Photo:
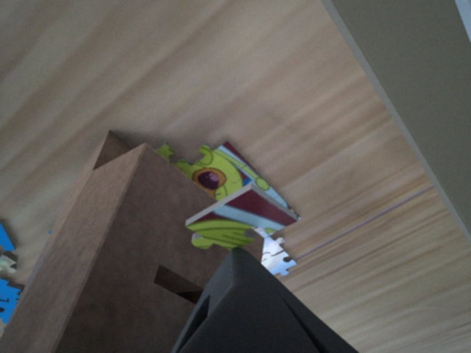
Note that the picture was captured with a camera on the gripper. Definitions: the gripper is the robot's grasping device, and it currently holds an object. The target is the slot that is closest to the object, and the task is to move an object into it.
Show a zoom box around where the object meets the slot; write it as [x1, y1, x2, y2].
[70, 73, 350, 353]
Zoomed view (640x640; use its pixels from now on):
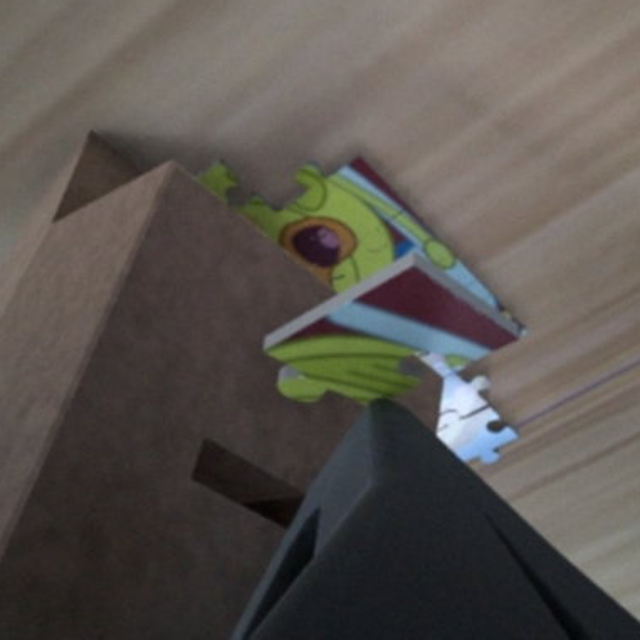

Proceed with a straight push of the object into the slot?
No. Tilt the object's rear end 10.3 deg toward the bottom of the picture, pivoting on its leading end. Turn it 2.7 deg clockwise, as seen from its rear end. Move the object 10.1 mm toward the bottom of the picture and 6.3 mm away from the viewer. Then slide it straight in.
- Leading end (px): [288, 389]
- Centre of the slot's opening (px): [253, 487]
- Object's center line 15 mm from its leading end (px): [389, 338]
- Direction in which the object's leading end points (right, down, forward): [-0.72, 0.44, 0.54]
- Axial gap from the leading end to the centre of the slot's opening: 14.5 mm
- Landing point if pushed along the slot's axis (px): [202, 409]
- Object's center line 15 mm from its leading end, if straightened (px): [396, 364]
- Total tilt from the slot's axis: 10.3 deg
